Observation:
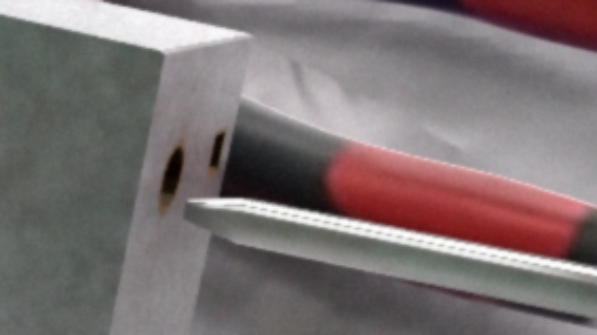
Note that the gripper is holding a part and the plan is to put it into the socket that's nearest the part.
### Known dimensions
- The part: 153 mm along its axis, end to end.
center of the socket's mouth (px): (172, 177)
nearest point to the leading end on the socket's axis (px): (195, 183)
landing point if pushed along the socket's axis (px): (164, 203)
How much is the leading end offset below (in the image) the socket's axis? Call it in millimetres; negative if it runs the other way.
3
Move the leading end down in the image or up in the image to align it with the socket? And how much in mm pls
3 mm up
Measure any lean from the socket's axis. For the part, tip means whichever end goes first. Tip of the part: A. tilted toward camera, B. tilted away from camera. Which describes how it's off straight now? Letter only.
B
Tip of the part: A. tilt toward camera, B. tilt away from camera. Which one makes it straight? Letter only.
A
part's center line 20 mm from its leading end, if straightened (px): (369, 258)
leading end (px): (187, 209)
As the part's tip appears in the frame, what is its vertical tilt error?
Tip tilted down
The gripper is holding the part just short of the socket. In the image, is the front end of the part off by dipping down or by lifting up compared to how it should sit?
down
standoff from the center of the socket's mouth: 3 mm
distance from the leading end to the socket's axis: 3 mm
